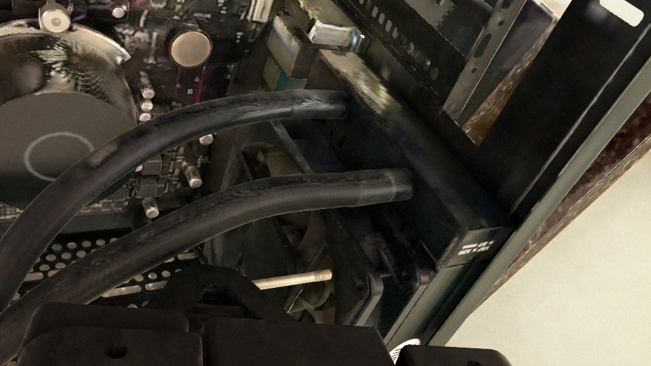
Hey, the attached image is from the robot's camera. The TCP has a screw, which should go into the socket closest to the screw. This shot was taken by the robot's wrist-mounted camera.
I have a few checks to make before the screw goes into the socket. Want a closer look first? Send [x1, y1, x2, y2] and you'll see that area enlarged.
[240, 170, 430, 360]
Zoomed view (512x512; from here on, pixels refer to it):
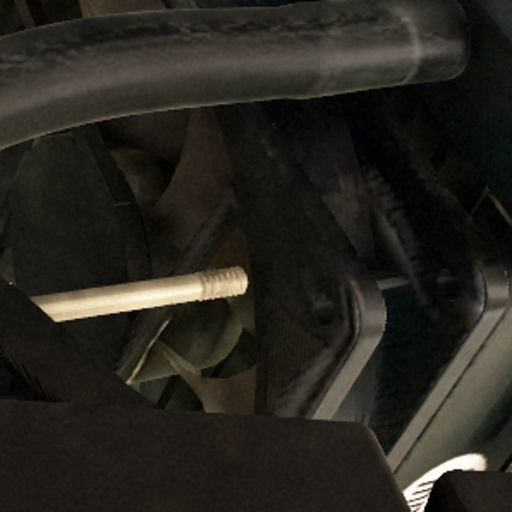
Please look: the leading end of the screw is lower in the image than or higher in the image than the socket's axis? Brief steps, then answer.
Leading end at (242,279), socket at (323,309)
Gap along the axis ≈ 13.0 mm
Pushed straight in, it lands at (328,265)
Its miss has a component of 42.9 px up in the image
Scale that way ≈ 7.95 px/mm
Offset = 42.9 / 7.95 = 5.4 mm
Answer: higher
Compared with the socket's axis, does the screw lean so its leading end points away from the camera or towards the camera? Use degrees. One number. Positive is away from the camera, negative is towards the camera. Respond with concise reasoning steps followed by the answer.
If it were straight, the screw would be seen about 59° from end-on
It's seen about 60° from end-on
Its tail end leans 60 - 59 = 1° away from the camera, so its leading end points towards the camera
Answer: -1
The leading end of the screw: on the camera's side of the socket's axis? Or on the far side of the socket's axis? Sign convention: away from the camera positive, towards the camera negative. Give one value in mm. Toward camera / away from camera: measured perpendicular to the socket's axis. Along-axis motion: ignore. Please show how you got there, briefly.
Leading end at (242,279), socket at (323,309)
Gap along the axis ≈ 13.0 mm
Pushed straight in, it lands at (328,265)
Its miss has a component of 13.1 px towards the camera
Scale that way ≈ 4.43 px/mm
Offset = 13.1 / 4.43 = 3.0 mm
Answer: -3.0
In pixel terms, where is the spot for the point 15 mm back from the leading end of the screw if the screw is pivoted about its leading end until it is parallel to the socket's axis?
(134,298)
